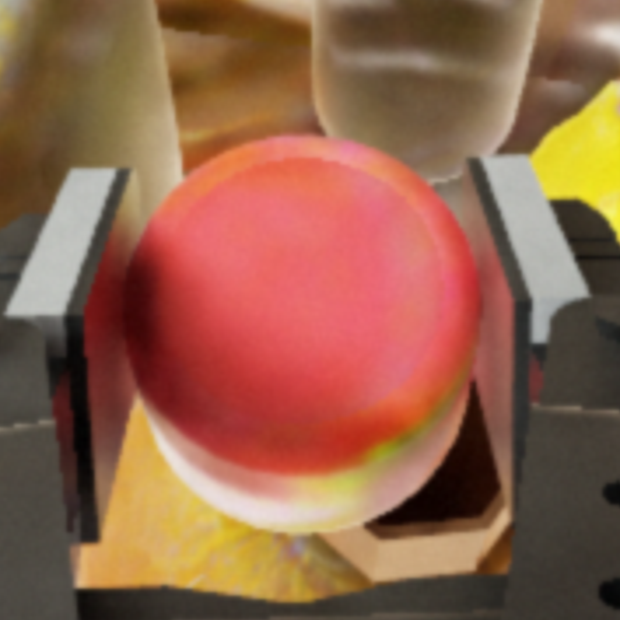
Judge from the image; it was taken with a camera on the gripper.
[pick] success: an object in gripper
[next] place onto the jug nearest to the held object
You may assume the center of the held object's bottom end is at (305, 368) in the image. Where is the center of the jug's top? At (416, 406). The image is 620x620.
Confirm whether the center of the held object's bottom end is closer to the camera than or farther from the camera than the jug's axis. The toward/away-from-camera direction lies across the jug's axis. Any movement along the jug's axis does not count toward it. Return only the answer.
farther
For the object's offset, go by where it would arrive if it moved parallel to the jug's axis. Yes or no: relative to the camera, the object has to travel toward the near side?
Yes
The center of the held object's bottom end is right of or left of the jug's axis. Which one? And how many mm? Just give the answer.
left, 13 mm
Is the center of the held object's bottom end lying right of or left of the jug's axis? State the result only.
left
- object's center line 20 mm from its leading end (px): (303, 292)
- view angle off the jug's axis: 21°
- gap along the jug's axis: 6 mm
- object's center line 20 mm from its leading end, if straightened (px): (304, 289)
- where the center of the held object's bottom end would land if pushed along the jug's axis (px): (305, 389)
